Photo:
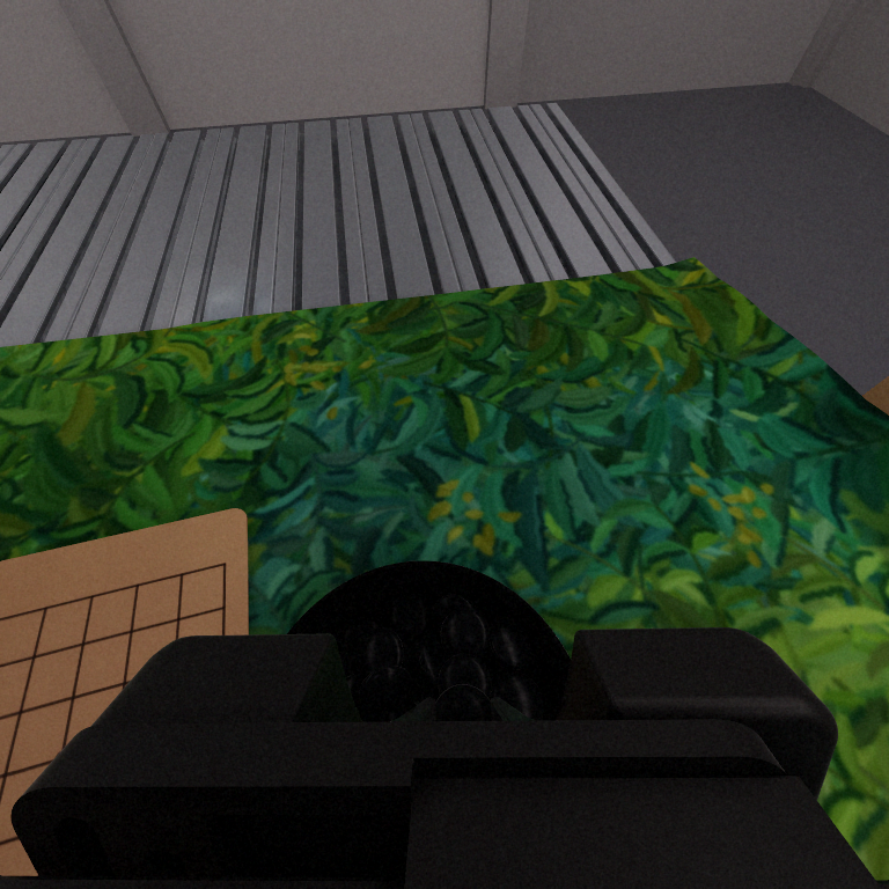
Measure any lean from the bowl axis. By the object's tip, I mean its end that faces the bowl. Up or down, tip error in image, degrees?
Down 8°
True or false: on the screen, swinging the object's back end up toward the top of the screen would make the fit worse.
True
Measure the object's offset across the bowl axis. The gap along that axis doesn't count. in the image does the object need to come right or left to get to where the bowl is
left
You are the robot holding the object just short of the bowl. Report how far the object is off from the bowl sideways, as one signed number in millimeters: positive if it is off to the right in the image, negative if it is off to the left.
+16 mm
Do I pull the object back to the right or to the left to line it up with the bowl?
left
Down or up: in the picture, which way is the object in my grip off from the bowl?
up
